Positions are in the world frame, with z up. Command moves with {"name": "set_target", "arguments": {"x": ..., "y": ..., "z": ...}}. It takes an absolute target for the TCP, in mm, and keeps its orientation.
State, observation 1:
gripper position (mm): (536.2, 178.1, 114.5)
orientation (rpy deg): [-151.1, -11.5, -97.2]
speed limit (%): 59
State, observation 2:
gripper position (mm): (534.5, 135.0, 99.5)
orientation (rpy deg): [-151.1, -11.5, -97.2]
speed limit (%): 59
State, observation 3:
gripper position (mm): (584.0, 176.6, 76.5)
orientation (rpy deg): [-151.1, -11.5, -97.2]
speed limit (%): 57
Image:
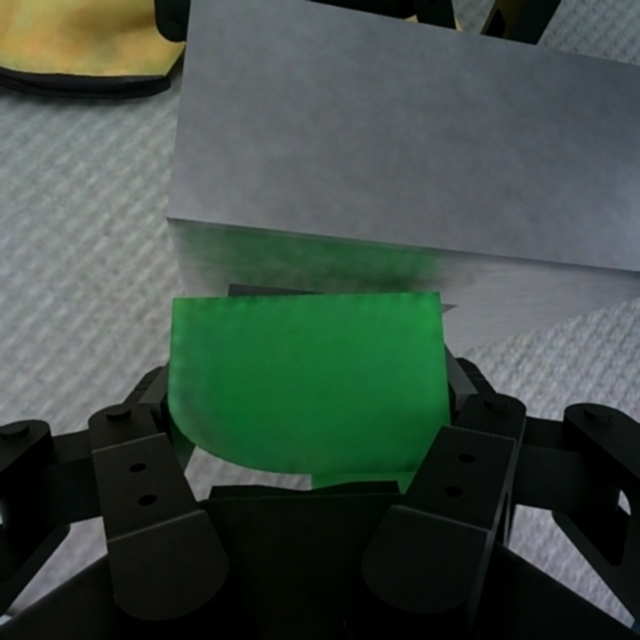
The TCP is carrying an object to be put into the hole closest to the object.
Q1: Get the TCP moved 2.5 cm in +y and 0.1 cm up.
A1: {"name": "set_target", "arguments": {"x": 584.0, "y": 201.6, "z": 77.5}}
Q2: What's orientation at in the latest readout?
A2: [-151.1, -11.5, -97.2]
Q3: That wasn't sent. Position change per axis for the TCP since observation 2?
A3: (49.5, 41.6, -23.0)
